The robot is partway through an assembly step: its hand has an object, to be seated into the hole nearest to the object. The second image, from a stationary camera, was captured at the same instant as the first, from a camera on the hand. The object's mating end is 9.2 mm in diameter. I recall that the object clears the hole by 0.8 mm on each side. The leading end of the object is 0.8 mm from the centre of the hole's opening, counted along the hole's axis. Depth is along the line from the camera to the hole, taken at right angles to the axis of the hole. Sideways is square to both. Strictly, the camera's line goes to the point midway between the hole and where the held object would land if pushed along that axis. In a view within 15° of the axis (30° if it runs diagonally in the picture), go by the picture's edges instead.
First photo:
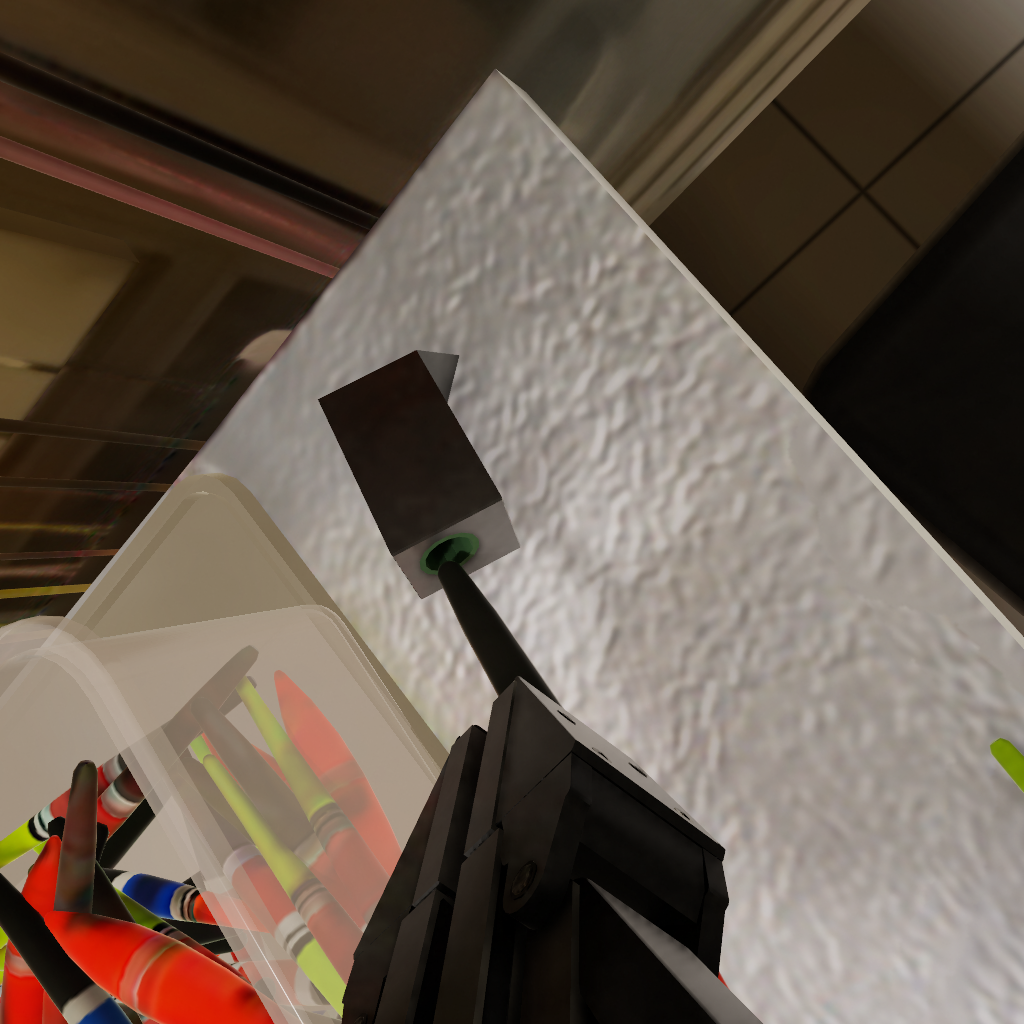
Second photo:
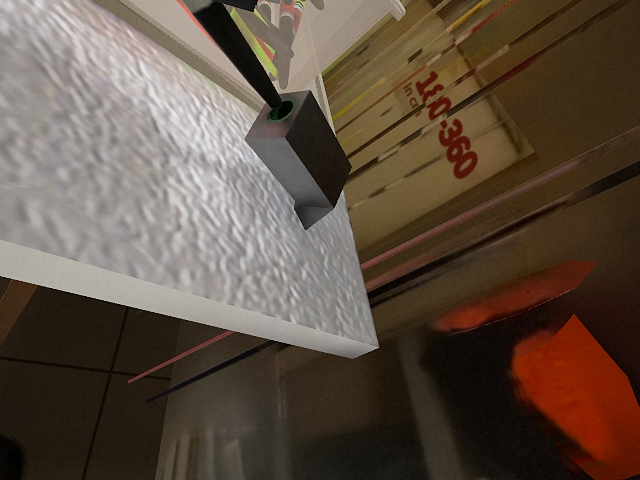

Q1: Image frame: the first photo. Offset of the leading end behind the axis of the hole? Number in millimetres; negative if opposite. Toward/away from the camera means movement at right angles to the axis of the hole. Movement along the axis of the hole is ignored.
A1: 2.2

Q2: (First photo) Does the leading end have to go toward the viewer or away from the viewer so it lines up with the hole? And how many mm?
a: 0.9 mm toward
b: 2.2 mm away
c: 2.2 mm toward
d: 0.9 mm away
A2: c

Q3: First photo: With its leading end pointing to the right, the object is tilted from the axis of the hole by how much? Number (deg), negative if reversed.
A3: -4.0

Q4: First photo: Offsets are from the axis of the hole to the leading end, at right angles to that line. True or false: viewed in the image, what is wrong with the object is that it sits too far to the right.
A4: False

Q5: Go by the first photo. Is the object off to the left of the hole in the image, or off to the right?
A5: It's off to the left.
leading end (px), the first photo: [445, 565]
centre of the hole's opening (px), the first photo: [449, 554]
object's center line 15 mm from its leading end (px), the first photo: [479, 621]
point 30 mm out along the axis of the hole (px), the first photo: [512, 675]
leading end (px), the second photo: [277, 105]
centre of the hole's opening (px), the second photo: [281, 110]
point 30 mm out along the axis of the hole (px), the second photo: [234, 38]
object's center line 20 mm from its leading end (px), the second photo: [247, 63]
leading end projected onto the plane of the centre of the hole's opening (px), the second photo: [278, 107]
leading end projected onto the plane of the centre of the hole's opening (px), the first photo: [444, 563]

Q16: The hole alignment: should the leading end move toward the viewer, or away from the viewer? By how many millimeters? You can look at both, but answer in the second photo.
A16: 2.9 mm toward

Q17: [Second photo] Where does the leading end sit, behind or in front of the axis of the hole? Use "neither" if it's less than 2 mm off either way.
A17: behind
